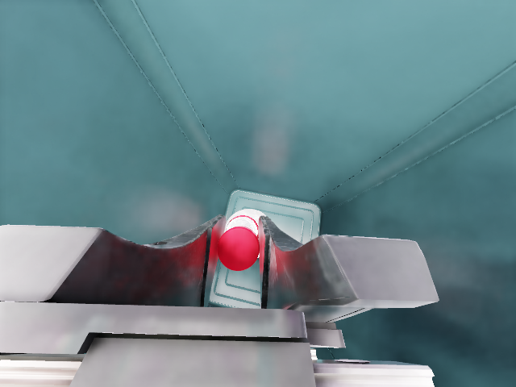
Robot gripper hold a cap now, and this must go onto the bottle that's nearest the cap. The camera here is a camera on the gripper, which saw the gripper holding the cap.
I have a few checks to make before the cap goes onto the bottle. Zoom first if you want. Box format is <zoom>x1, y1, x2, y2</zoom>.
<zoom>180, 200, 280, 300</zoom>
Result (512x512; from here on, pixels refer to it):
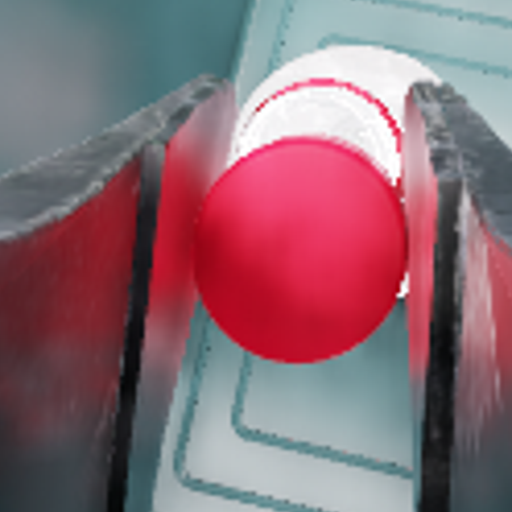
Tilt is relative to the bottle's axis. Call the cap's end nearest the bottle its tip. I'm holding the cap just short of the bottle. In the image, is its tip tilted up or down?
Up
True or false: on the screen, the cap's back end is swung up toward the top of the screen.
False
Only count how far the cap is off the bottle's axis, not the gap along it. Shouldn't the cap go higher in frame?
Yes
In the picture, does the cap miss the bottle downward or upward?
It misses downward in the picture.
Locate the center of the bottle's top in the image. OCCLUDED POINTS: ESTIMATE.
(309, 163)
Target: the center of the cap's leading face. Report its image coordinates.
(308, 235)
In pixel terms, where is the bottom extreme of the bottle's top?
(306, 243)
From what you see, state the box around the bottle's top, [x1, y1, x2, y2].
[235, 88, 383, 241]
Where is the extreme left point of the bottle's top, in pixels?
(234, 163)
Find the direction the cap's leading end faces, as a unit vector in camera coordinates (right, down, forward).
[-0.01, 0.17, 0.99]
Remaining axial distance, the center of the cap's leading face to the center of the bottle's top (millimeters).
Can't tell exactly from nearly end-on: probably 0 to 11 mm. A side view would settle it.
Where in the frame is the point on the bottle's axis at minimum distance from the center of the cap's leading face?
(305, 162)
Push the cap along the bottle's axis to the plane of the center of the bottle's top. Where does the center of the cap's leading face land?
(312, 234)
